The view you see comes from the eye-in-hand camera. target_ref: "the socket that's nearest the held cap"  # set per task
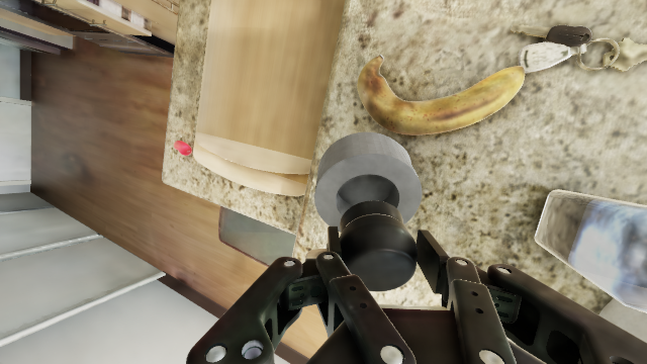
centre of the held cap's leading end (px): (370, 224)
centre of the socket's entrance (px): (367, 201)
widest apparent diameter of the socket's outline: 64 px
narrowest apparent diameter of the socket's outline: 49 px
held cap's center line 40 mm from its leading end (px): (379, 269)
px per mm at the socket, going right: 1.1
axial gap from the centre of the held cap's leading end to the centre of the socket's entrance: 35.4 mm
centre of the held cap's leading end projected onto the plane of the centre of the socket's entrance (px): (366, 196)
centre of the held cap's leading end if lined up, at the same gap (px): (371, 229)

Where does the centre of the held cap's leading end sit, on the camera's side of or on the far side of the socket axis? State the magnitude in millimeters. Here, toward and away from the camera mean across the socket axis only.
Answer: camera's side, 5.2 mm

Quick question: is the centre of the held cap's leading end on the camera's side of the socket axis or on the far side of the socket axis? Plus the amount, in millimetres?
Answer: camera's side, 5.2 mm
